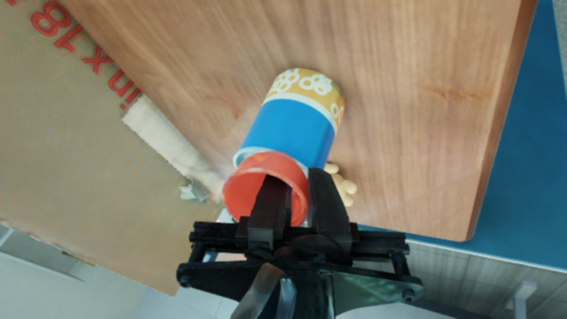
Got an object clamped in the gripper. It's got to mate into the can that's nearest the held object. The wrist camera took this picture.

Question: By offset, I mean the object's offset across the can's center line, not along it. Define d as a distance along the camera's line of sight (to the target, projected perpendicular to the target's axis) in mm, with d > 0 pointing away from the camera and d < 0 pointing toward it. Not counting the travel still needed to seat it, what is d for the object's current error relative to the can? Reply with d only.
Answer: -29.4
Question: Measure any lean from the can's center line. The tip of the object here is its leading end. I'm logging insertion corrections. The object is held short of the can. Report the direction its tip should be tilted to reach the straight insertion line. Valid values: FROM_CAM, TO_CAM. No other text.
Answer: TO_CAM
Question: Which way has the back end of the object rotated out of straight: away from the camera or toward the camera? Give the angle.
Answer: Toward the camera, 23.5°
